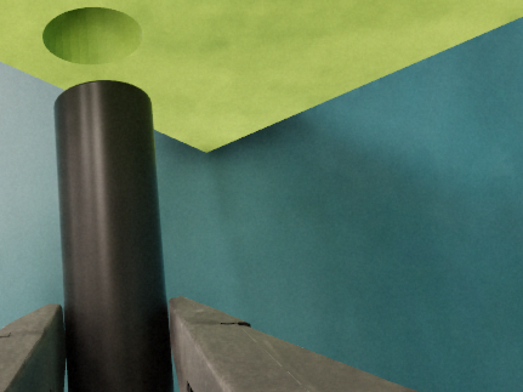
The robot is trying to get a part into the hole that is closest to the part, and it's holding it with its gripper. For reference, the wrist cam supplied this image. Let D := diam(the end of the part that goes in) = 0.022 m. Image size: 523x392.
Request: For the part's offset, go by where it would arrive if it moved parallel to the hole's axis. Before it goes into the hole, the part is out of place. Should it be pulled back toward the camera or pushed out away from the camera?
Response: Pushed out

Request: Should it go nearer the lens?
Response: No
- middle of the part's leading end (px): (102, 104)
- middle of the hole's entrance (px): (92, 37)
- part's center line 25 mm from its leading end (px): (109, 209)
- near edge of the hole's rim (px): (90, 7)
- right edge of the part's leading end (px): (151, 101)
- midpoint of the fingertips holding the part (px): (116, 313)
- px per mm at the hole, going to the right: 4.3
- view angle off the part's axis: 62°
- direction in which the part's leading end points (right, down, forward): [-0.08, -0.98, 0.19]
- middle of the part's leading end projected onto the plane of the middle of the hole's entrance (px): (97, 29)
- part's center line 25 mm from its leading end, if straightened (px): (109, 209)
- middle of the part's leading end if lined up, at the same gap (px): (97, 111)
